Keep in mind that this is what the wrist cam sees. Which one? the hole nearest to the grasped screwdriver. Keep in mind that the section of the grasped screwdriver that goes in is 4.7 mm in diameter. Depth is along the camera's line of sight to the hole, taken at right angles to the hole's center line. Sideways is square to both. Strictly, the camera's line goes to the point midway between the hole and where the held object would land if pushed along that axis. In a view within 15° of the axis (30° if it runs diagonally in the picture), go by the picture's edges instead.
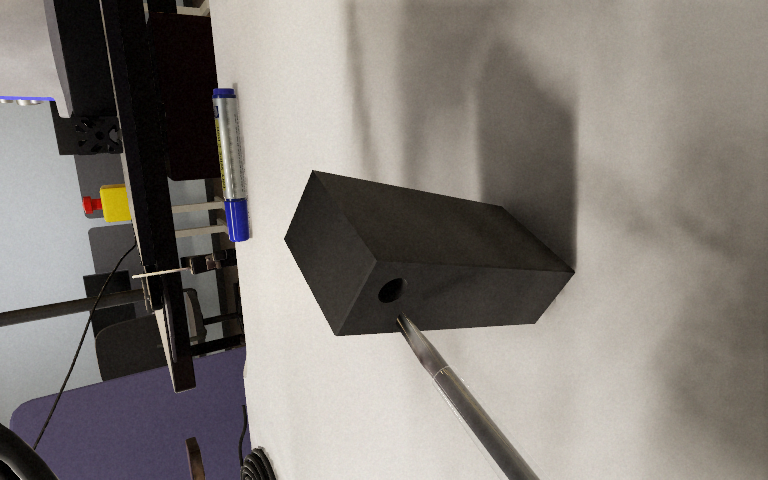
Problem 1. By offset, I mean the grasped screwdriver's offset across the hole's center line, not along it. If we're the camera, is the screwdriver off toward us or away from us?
away from us
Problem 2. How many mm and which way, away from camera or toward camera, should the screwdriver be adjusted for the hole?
4.9 mm toward the camera.
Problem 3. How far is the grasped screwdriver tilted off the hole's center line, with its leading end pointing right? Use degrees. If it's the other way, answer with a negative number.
-3
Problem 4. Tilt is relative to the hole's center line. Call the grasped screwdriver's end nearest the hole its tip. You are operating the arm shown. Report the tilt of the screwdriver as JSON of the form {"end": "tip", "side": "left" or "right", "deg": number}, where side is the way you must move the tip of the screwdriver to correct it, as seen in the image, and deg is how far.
{"end": "tip", "side": "right", "deg": 3}
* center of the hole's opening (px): (392, 290)
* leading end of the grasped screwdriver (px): (398, 317)
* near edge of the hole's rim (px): (387, 282)
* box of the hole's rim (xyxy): [378, 278, 407, 303]
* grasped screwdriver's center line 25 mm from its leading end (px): (487, 431)
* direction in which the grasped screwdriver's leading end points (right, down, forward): [-0.50, -0.57, 0.65]
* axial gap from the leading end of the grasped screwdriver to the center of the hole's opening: 2.3 mm
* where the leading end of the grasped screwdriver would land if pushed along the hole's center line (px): (393, 309)
